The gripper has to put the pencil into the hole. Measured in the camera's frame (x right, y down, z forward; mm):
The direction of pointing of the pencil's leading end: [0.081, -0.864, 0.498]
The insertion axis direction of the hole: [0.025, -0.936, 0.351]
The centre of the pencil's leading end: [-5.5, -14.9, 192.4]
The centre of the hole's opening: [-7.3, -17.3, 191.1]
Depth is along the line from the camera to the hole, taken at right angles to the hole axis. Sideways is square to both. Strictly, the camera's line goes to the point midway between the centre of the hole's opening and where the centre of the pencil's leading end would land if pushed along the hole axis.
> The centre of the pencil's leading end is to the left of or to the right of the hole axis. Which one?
right
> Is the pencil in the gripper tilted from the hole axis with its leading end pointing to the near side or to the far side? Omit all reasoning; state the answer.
far side
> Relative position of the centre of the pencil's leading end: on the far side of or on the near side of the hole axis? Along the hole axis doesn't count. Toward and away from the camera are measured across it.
far side
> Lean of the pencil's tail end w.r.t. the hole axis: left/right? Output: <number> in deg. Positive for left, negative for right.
+4
